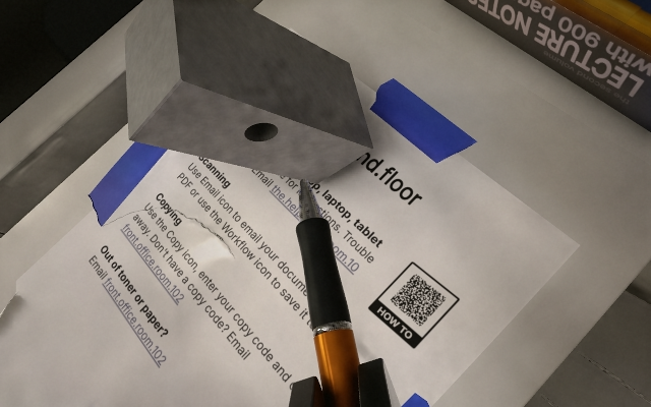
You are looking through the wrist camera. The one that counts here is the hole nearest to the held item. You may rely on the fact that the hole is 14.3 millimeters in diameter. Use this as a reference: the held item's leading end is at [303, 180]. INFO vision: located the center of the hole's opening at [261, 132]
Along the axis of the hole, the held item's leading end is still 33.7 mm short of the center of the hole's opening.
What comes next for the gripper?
Tilt the held item's tail end 6° away from the camera, pivoting on its leading end. Shift the held item 12.6 mm left and 16.8 mm away from the camera. Then push it straight in.

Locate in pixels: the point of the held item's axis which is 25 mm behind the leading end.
[315, 243]

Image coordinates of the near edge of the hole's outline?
[259, 123]

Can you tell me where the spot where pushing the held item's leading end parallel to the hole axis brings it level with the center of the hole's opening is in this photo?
[287, 104]

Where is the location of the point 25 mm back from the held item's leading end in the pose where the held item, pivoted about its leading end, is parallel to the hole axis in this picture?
[317, 245]
